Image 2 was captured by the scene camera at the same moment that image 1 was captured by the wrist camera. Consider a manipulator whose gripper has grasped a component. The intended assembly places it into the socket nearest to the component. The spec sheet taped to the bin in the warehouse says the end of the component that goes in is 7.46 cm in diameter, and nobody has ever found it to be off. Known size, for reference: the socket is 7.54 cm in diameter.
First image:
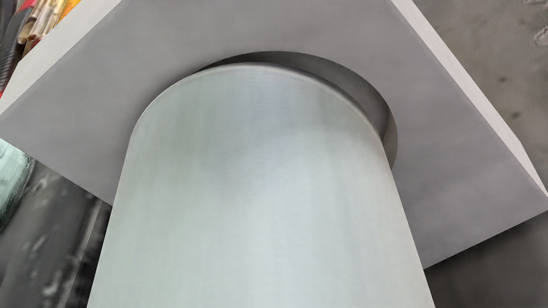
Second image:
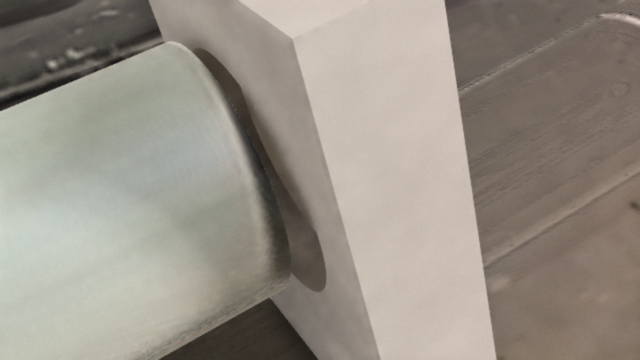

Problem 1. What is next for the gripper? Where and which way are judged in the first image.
Swing the component's rear end 5 degrees away from the camera, pivoting on its leading end. Shift the component 5.2 mm right. Then guide it straight in.
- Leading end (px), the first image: (256, 173)
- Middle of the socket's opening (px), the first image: (273, 157)
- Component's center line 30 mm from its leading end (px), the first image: (258, 249)
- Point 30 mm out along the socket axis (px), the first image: (278, 234)
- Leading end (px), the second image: (223, 168)
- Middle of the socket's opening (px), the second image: (254, 172)
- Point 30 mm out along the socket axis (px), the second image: (157, 223)
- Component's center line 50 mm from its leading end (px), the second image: (52, 250)
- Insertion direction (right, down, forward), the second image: [0.85, -0.46, 0.27]
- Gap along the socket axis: 6.9 mm
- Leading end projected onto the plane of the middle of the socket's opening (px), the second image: (245, 156)
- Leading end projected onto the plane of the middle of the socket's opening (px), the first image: (256, 157)
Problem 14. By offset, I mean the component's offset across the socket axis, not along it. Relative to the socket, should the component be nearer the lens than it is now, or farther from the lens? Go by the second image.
Nearer
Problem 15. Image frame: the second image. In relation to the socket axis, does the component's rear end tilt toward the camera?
Yes
